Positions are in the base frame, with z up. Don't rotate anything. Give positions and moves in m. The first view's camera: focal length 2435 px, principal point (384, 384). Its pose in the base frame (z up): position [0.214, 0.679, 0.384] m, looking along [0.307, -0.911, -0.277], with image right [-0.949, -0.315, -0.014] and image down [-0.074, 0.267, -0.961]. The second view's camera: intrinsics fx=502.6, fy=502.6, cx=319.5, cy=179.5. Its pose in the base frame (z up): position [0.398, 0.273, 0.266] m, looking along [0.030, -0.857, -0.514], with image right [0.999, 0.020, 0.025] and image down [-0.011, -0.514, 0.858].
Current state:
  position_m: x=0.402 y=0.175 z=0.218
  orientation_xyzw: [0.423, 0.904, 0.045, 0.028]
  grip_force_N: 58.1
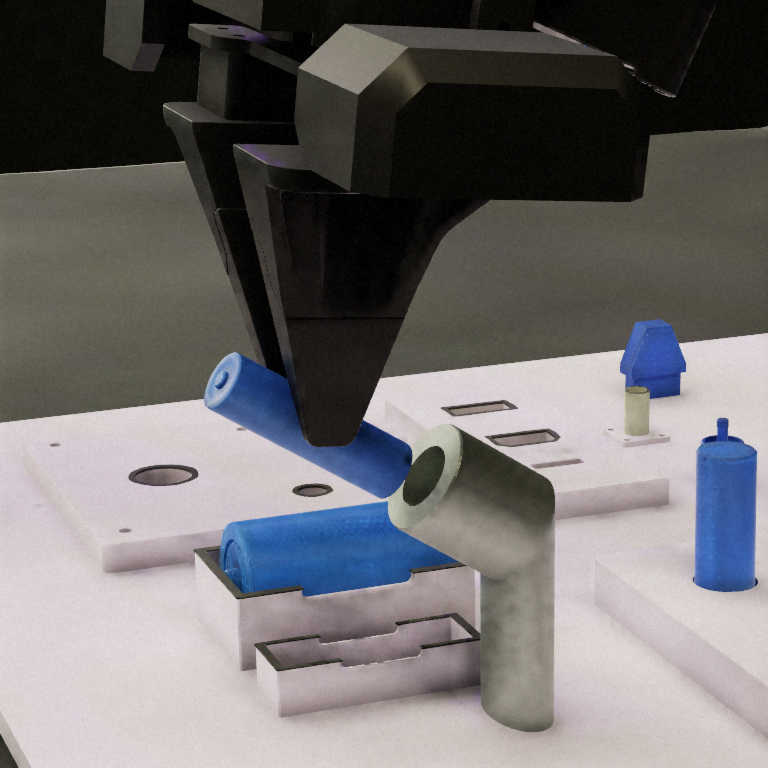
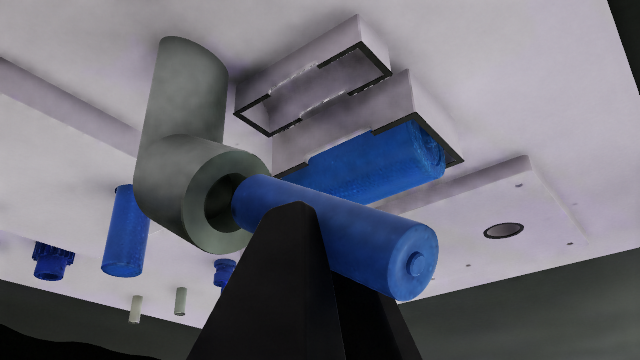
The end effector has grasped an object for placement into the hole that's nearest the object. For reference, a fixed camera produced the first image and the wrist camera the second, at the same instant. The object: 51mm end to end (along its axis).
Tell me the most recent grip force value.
58.1 N
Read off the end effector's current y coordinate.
0.175 m
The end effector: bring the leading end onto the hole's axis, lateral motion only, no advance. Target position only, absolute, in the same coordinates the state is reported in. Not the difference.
x=0.400 y=0.175 z=0.220
